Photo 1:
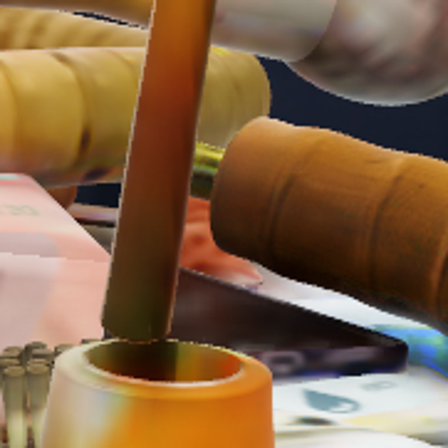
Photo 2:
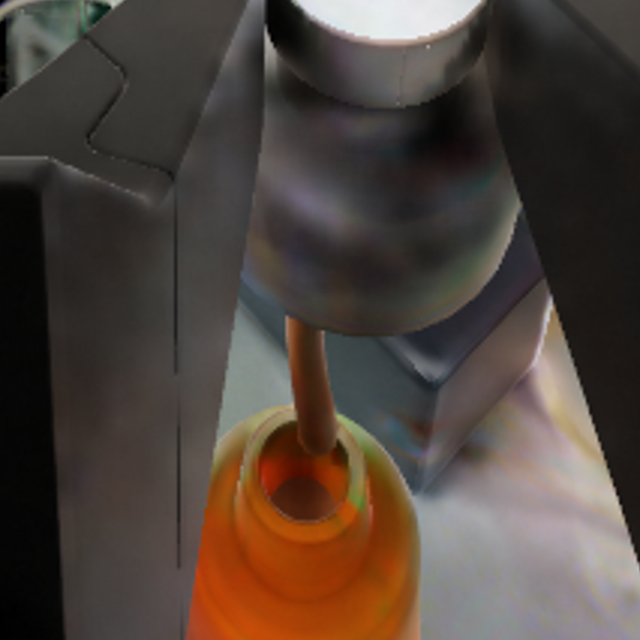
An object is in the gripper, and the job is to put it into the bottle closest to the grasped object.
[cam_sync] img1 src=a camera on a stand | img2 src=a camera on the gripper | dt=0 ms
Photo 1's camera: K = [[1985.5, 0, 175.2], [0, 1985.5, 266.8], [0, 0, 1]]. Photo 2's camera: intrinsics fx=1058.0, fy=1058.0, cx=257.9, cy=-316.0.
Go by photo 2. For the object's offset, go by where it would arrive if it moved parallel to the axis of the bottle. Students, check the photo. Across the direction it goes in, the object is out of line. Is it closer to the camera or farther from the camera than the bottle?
Farther

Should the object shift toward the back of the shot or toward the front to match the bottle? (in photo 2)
Toward the front

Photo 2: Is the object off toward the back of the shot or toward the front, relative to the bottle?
Toward the back

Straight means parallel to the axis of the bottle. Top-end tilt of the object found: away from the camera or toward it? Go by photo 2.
The top end is tilted 9° toward the camera.

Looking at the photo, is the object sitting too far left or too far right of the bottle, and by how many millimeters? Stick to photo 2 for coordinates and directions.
Too far right, 2 mm

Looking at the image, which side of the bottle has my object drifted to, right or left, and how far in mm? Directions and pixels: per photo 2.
Right, 2 mm
